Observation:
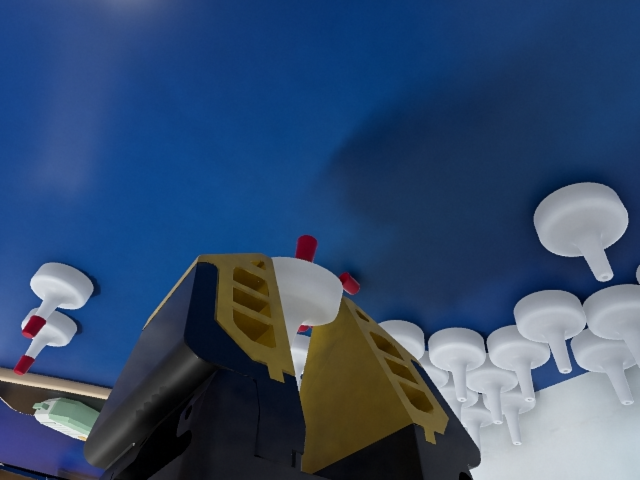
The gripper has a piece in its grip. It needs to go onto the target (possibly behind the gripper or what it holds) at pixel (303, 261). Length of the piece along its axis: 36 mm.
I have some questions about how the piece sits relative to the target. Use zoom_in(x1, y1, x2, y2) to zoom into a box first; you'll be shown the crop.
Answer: zoom_in(220, 190, 370, 340)
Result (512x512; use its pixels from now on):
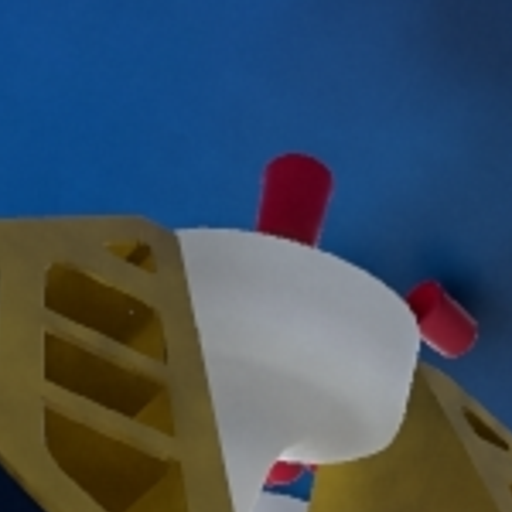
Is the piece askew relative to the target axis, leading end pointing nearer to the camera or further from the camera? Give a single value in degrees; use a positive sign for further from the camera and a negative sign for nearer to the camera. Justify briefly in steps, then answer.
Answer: If it were straight, the piece would be seen about 51° from end-on
It's seen about 66° from end-on
Its back end leans 66 - 51 = 15° further from the camera, so its leading end points nearer to the camera
=> -15
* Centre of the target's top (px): (285, 245)
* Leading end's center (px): (272, 306)
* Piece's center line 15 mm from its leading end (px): (235, 437)
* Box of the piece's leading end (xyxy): [126, 227, 421, 374]
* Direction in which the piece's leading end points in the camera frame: [0.23, -0.83, 0.50]
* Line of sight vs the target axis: 48 deg
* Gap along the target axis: 10.6 mm
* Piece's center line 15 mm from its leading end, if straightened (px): (248, 422)
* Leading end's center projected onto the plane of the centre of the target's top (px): (287, 233)
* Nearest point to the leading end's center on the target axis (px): (270, 318)
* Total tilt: 15 deg
